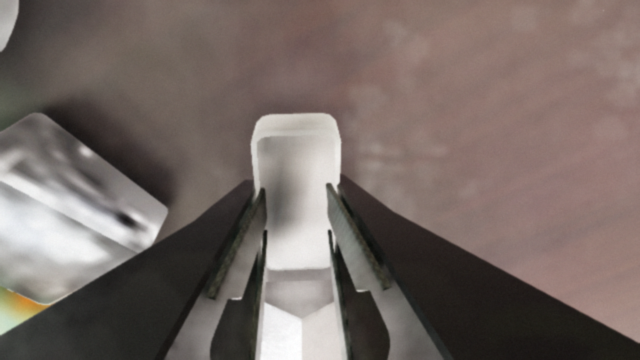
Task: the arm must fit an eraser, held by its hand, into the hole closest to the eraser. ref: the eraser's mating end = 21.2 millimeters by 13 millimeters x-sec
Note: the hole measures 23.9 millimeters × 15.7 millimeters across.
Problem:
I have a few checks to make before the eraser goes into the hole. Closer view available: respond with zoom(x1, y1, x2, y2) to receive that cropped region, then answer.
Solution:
zoom(150, 40, 470, 360)
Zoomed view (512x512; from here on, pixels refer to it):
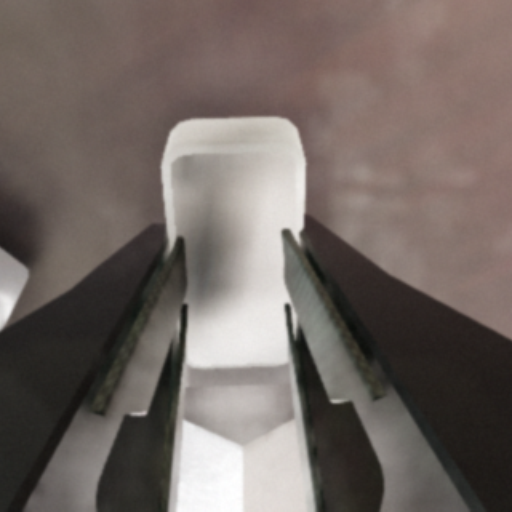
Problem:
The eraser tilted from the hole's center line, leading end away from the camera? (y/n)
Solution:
no
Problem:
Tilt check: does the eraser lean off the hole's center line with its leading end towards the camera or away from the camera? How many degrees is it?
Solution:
4° towards
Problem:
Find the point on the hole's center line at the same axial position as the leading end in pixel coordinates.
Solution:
(240, 333)
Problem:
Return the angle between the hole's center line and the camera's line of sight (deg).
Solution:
45
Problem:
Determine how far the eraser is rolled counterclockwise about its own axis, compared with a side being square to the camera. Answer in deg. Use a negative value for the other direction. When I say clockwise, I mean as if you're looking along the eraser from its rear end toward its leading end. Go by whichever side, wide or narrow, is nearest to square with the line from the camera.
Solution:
-1
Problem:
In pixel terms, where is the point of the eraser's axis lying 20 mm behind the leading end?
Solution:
(236, 255)
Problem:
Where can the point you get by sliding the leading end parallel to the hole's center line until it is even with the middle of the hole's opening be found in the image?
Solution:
(239, 368)
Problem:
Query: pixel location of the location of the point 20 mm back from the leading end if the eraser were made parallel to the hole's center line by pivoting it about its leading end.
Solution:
(239, 259)
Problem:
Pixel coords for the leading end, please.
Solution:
(239, 346)
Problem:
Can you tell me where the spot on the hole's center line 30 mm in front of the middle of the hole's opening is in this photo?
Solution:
(239, 226)
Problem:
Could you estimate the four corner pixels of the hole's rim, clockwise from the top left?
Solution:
(182, 329), (296, 326), (304, 383), (176, 387)
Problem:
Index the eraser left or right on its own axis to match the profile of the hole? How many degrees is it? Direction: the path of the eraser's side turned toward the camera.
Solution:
1° right
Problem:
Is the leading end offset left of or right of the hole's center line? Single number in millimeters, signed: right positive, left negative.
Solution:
-0.1
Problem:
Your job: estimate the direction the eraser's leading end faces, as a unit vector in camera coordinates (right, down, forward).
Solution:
[0.00, 0.88, 0.48]
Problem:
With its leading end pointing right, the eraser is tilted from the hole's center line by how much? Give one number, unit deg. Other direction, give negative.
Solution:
1
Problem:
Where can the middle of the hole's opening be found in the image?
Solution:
(240, 355)
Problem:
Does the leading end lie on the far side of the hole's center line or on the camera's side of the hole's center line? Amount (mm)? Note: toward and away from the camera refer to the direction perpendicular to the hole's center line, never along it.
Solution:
3.6 mm to the camera's side
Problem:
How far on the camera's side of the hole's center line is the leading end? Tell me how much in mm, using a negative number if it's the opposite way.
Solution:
3.6
